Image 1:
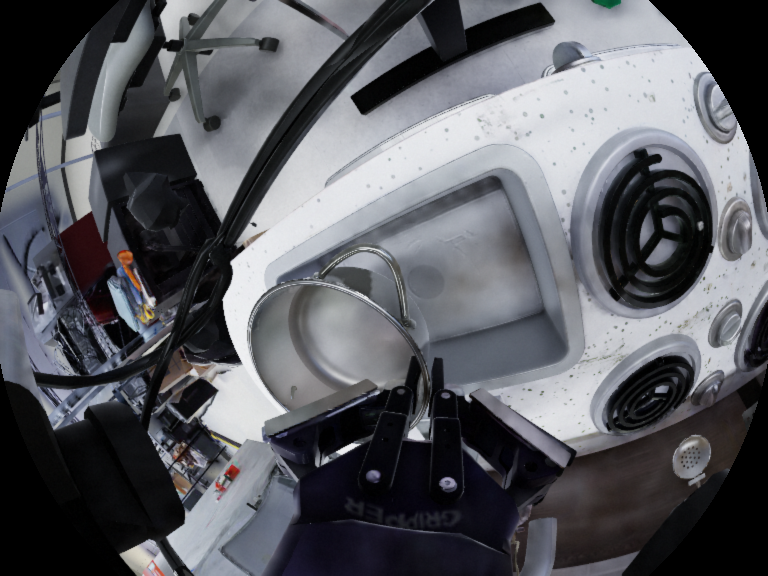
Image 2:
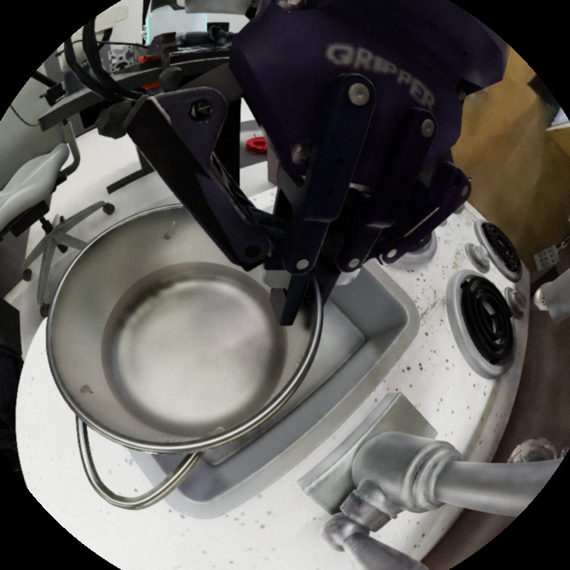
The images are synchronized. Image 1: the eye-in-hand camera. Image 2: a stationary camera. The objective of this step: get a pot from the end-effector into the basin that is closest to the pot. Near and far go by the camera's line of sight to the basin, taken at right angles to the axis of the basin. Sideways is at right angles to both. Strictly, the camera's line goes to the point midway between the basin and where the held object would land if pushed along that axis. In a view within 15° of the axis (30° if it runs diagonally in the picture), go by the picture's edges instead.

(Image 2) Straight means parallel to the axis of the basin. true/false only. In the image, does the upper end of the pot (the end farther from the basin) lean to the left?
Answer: false
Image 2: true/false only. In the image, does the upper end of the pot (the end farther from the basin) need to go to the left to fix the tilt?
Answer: true
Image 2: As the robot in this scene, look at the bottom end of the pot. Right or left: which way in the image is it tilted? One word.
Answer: left
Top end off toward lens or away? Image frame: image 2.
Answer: away
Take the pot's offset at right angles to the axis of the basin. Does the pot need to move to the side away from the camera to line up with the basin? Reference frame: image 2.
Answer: Yes
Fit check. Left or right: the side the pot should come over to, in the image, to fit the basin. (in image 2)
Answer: Right
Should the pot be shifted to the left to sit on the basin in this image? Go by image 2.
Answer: No
